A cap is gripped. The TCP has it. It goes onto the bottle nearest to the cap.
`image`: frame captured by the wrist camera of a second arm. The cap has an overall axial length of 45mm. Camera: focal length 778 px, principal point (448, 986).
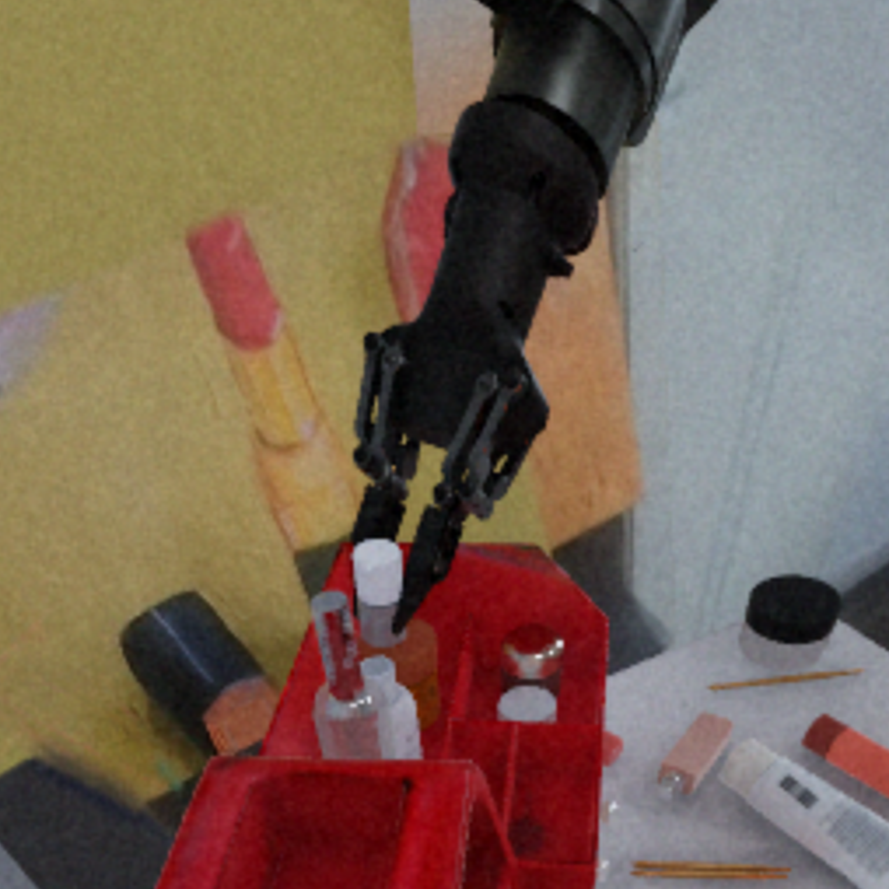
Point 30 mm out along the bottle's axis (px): (367, 615)
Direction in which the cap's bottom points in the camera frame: [0.01, 0.53, 0.85]
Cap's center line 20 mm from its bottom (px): (381, 598)
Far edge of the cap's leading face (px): (382, 620)
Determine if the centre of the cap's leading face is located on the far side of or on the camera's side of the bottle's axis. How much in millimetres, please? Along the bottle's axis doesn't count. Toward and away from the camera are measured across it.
Unclear from this view: somewhere between 3.0 mm to the far side and 16.0 mm to the far side. I'd look again from closer, or from another side.
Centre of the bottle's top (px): (376, 666)
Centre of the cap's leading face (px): (384, 634)
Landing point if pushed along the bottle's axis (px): (388, 659)
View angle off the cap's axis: 56°
